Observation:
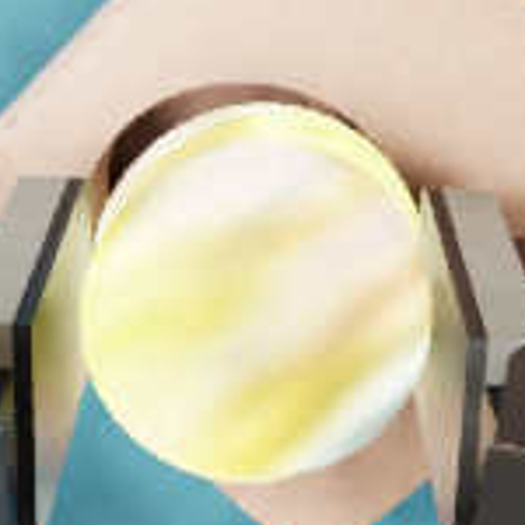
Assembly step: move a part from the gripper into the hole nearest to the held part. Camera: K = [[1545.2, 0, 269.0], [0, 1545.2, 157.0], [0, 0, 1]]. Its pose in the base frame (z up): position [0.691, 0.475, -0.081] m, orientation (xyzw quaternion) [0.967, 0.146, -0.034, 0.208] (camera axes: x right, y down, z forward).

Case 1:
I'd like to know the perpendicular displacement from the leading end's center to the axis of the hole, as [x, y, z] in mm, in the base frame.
[-2.2, 0.2, 0.0]

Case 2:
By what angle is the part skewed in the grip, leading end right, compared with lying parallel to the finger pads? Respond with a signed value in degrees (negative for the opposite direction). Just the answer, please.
1

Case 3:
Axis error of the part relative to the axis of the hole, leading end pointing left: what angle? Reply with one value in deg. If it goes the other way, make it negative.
3

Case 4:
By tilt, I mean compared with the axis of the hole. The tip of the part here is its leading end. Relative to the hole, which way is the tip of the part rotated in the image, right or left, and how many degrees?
Left, 3 degrees

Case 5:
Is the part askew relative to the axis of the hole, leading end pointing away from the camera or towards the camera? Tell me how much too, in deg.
away, 15°

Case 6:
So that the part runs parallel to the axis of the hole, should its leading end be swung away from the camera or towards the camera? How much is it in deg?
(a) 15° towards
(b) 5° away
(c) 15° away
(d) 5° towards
a

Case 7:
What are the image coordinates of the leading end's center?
(257, 262)

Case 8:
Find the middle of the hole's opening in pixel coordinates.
(243, 239)

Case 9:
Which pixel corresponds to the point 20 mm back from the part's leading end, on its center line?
(253, 313)

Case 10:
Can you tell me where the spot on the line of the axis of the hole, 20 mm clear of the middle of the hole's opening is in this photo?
(213, 329)

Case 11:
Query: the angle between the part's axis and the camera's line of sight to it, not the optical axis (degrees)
14°

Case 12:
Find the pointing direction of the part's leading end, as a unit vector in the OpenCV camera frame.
[0.01, -0.17, 0.99]

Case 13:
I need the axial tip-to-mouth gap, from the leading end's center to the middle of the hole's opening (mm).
3.9 mm

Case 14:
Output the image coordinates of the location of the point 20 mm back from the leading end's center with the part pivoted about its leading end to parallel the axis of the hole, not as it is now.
(229, 358)

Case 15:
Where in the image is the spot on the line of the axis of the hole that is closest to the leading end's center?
(237, 255)

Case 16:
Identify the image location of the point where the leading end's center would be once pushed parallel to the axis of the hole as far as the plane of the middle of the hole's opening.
(262, 246)
